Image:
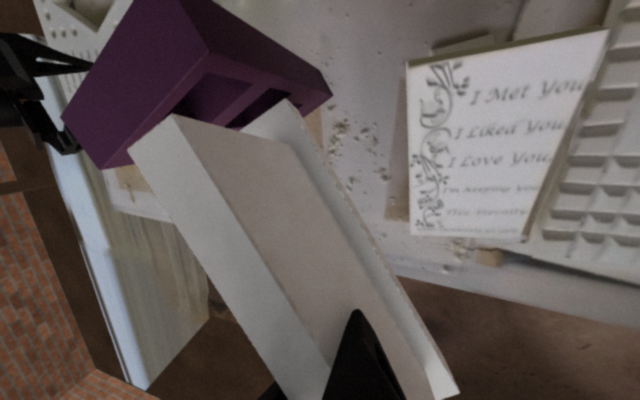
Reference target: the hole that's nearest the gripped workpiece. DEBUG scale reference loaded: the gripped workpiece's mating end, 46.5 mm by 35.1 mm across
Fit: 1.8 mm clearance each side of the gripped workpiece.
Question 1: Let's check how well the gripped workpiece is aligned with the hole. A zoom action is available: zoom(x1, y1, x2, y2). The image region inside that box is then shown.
zoom(150, 0, 390, 240)
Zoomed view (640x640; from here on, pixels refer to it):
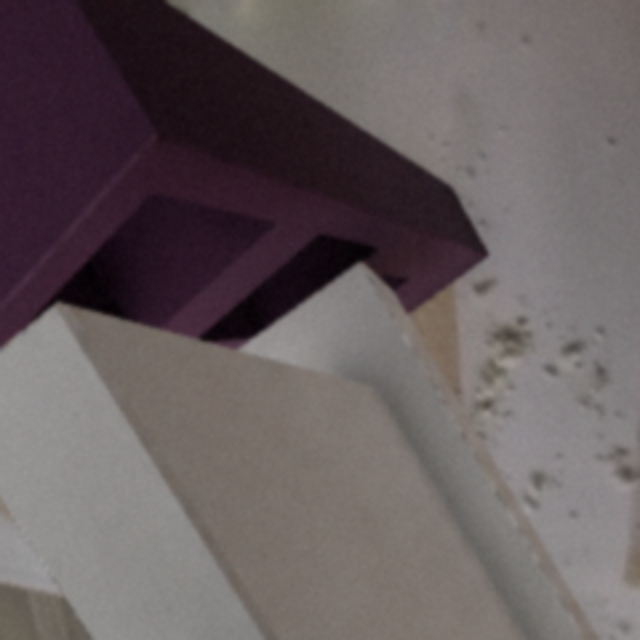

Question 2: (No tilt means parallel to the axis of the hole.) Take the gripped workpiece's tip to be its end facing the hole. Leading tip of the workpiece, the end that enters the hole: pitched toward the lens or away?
Away

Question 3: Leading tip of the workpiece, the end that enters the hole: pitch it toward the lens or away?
Toward the lens

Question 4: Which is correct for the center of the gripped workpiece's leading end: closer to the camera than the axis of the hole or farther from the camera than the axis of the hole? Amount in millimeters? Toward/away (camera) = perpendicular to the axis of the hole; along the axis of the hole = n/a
Hard to tell from this view: somewhere between 7.0 mm closer and 4.0 mm farther. I'd look again from closer, or from another side.

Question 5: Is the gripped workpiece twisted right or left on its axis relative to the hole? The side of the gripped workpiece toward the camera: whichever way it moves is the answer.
right

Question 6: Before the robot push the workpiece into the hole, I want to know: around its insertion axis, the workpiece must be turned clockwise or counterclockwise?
Counterclockwise

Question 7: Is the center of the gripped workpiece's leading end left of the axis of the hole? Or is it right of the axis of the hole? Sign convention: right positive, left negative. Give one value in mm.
2.0

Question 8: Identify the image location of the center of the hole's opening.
(290, 293)

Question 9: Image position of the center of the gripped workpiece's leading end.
(314, 320)

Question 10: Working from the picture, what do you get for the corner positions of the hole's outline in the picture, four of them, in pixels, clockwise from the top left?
(192, 342), (320, 233), (380, 248), (267, 337)

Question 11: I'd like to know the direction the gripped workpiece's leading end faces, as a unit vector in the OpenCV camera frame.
[-0.51, -0.86, -0.06]

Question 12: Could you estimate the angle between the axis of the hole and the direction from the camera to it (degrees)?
73

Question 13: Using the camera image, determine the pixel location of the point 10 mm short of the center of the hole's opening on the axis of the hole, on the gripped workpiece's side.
(308, 323)

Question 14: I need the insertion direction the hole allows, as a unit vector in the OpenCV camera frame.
[-0.51, -0.85, -0.14]

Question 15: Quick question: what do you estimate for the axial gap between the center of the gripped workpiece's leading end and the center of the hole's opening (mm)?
9.9

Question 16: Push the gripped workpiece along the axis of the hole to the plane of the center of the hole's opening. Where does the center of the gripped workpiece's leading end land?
(296, 290)

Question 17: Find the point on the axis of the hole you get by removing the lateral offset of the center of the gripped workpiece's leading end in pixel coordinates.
(308, 323)

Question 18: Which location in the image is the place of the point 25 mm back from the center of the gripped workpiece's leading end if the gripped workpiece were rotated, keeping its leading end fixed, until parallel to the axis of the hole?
(358, 393)
